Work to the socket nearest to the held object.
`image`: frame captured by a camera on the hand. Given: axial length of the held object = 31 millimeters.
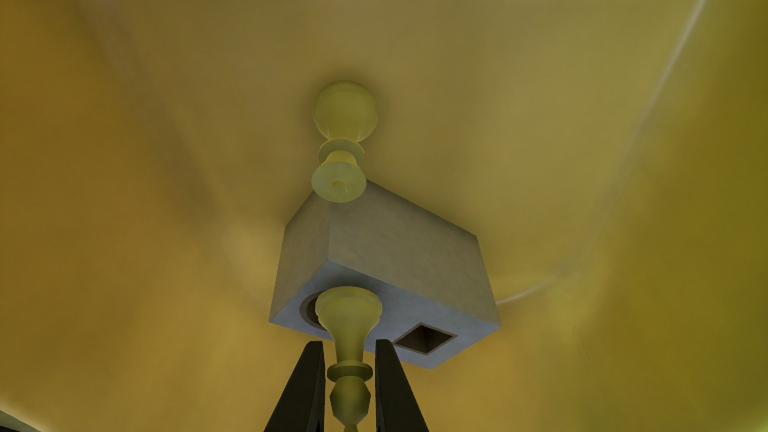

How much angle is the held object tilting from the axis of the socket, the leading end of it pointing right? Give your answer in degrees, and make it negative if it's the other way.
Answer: 0
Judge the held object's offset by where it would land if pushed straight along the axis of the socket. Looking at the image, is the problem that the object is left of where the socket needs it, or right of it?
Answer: It's right of it.
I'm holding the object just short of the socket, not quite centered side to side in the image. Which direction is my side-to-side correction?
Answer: Leftward.
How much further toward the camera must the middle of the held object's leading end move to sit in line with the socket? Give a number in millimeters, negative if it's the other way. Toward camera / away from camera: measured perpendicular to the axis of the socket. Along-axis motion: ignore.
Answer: -8.2
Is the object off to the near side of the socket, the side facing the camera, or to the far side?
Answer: near
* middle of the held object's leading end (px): (349, 304)
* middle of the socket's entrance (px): (340, 312)
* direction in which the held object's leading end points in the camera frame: [-0.05, -0.71, 0.71]
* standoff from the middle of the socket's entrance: 2.7 mm
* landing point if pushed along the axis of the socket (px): (349, 295)
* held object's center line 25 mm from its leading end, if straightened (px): (347, 407)
